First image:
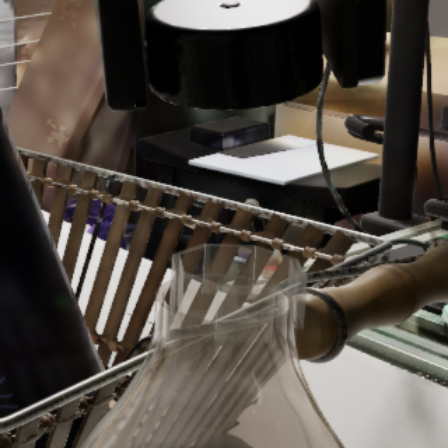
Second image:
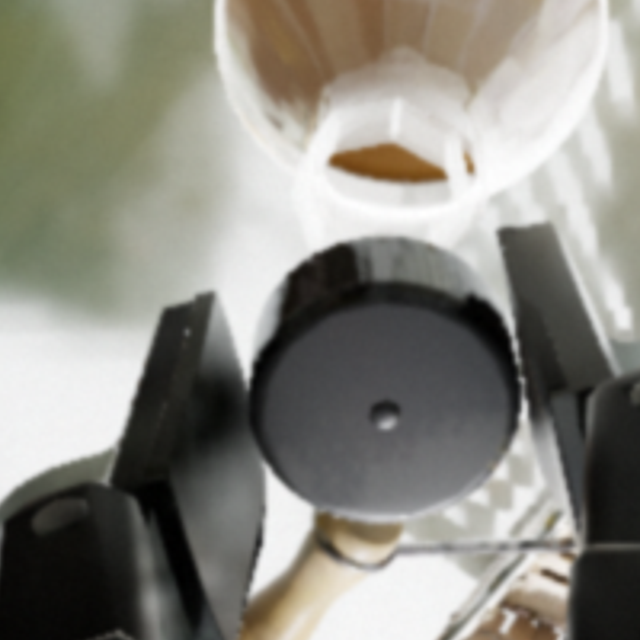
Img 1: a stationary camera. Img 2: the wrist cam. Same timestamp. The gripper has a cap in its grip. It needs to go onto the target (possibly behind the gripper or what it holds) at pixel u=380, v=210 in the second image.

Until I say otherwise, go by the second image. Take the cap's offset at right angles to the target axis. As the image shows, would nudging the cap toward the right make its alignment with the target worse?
Yes
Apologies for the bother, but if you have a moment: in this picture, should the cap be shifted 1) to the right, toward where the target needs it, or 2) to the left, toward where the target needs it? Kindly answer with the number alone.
2
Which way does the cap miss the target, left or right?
right
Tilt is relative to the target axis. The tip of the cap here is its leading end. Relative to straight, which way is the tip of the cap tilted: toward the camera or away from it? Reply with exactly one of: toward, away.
away
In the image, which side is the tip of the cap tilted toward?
Left
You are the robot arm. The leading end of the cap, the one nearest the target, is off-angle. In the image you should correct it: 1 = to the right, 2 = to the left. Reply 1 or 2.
1
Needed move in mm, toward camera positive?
-2.8 mm
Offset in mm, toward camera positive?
2.8 mm
